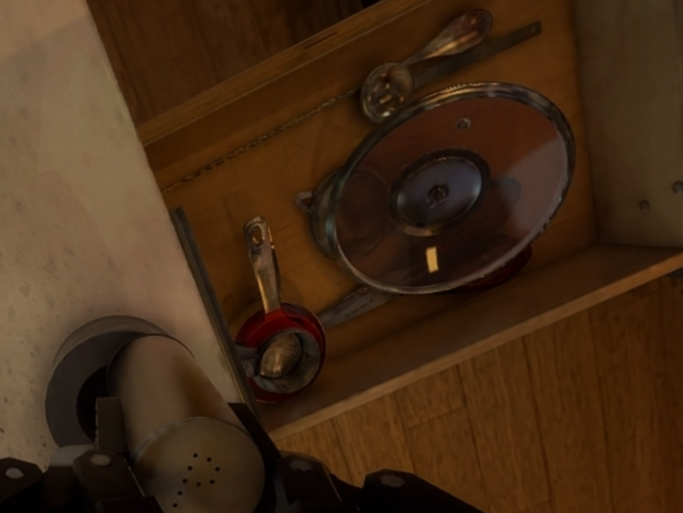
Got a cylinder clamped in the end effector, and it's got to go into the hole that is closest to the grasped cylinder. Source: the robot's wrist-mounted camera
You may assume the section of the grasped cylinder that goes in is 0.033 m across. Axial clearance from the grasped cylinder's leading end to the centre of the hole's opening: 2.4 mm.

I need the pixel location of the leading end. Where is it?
(152, 379)
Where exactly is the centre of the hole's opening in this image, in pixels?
(123, 408)
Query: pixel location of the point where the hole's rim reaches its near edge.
(110, 363)
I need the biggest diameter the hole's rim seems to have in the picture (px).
94 px
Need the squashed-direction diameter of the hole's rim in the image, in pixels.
89 px
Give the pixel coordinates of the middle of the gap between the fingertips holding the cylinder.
(166, 431)
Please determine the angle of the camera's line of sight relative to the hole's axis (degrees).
20°
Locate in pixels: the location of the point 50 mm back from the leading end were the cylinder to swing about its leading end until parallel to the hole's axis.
(172, 432)
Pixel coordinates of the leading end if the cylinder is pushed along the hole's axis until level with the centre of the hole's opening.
(151, 377)
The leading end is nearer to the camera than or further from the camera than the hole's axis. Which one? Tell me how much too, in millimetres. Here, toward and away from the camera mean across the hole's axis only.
nearer, 8.4 mm
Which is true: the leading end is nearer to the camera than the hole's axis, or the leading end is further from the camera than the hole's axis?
nearer
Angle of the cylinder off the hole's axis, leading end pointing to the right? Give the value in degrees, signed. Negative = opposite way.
-1
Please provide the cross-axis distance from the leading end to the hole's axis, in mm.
15.3 mm
